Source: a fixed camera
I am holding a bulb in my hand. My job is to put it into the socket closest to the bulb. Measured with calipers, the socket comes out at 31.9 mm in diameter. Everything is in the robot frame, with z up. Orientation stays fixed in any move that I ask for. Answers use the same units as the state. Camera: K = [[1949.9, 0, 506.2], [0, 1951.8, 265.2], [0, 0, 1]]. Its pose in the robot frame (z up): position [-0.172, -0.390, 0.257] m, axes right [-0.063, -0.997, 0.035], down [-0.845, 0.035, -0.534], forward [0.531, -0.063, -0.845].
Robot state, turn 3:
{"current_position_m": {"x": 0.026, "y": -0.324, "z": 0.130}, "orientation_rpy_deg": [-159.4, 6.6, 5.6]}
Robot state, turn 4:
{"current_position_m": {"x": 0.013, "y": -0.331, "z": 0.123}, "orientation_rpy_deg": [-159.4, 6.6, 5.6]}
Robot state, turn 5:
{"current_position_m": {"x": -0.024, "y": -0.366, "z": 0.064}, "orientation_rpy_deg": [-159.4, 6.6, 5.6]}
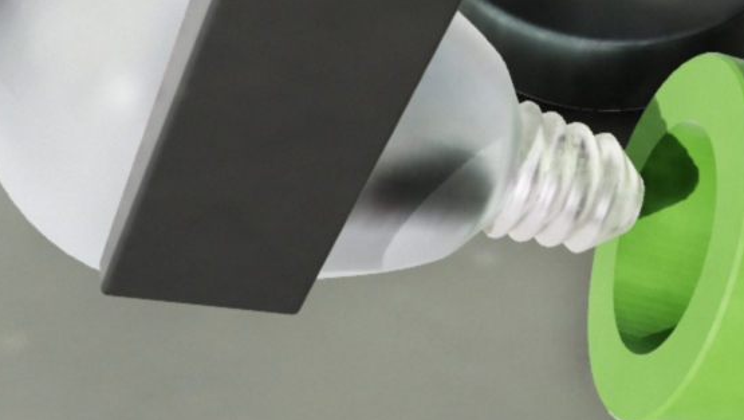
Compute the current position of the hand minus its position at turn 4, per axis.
{"x": -0.037, "y": -0.035, "z": -0.059}
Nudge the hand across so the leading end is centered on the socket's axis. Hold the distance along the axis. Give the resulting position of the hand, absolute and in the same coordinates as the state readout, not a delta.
{"x": -0.028, "y": -0.366, "z": 0.064}
